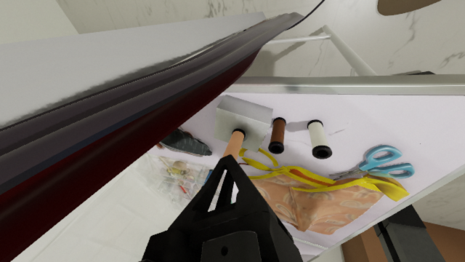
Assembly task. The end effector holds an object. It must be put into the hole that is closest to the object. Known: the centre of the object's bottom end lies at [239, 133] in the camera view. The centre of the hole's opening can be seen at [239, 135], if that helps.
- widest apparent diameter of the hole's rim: 16 px
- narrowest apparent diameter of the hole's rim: 11 px
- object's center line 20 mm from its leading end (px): [235, 143]
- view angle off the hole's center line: 45.6°
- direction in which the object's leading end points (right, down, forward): [0.28, -0.64, 0.71]
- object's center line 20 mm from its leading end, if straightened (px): [235, 143]
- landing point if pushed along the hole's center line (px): [239, 133]
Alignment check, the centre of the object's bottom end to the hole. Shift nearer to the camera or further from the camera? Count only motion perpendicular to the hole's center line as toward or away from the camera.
further
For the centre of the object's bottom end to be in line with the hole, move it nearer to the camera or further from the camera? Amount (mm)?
4.7 mm further
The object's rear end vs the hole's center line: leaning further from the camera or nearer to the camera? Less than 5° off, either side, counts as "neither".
neither
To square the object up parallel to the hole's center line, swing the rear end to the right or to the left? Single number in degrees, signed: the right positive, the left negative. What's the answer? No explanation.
-0.5
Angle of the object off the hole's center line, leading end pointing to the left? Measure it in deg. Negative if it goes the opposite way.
0.5
